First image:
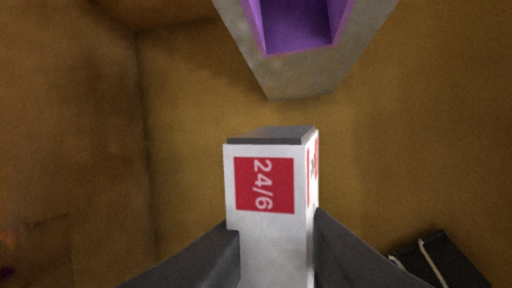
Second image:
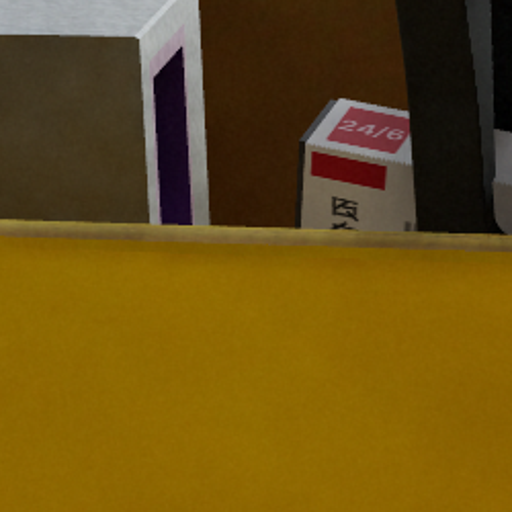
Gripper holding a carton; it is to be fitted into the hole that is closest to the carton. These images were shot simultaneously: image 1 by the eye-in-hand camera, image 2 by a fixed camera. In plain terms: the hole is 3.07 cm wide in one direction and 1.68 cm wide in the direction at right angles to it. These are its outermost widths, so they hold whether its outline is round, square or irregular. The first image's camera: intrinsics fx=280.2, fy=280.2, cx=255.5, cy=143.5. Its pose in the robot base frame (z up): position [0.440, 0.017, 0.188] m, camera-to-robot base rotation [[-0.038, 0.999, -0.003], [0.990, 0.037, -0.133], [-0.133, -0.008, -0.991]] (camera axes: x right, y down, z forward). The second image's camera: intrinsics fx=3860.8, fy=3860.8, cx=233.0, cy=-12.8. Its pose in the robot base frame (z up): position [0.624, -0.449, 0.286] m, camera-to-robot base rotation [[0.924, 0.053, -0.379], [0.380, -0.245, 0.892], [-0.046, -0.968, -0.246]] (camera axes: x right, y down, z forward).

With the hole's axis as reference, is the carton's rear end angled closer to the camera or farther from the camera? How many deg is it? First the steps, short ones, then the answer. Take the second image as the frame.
Leading end at (310, 211)
10 mm back along its center line: (380, 226)
If it were straight, that would be at (382, 213)
The difference has a component of 0.8 px closer to the camera
At about 1.44 px/mm, that's 0.8 / 1.44 = 0.6 mm
Its rear end leans asin(0.6 / 10) = 3° that way, so its leading end points farther from the camera
=> closer, 3 deg

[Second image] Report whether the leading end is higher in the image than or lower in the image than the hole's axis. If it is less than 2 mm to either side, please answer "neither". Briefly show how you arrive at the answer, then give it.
Leading end at (310, 211), hole at (173, 167)
Gap along the axis ≈ 20.6 mm
Pushed straight in, it lands at (162, 207)
Its miss has a component of 40.3 px down in the image
Scale that way ≈ 7.28 px/mm
Offset = 40.3 / 7.28 = 5.5 mm
=> lower

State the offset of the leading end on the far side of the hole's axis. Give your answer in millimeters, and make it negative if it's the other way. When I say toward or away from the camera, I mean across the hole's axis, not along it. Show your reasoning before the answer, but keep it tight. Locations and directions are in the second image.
The second image: leading end at (310, 211), hole at (173, 167)
The first image: leading end at (279, 130), hole at (299, 24)
Let g be the gap along the axis, d the offset away from the second image's camera, and s the offset downward in the second image
s ≈ 5.5 mm
In the second image it looks 18.6 mm out along the axis: 0.97 g + 0.25 d = 18.6
In the first image it looks -7.1 mm across the axis (right is positive): 0.93 d - 0.37 s = -7.1
Solving: g = 20.6 mm, d = -5.4 mm
=> -5.4

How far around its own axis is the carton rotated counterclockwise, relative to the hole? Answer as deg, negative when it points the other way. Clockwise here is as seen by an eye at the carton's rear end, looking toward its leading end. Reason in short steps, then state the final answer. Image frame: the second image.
Across its leading end, its midline runs from (304, 303) to (315, 118)
Matched to the hole, that would run from (299, 309) to (320, 112)
So it's rolled about 9° counterclockwise
=> 9

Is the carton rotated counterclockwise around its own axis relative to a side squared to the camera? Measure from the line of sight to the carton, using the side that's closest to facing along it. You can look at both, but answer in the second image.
yes

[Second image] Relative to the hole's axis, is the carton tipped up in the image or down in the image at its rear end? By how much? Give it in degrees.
down, 10 deg

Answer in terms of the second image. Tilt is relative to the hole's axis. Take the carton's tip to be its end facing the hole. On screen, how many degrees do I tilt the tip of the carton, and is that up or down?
10°, down
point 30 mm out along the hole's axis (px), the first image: (318, 171)
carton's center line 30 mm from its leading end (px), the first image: (282, 260)
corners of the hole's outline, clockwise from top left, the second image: (182, 44), (193, 253), (164, 292), (152, 78)
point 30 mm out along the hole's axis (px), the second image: (386, 173)
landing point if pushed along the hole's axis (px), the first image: (267, 36)

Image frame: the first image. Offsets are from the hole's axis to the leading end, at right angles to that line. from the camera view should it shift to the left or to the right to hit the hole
to the right
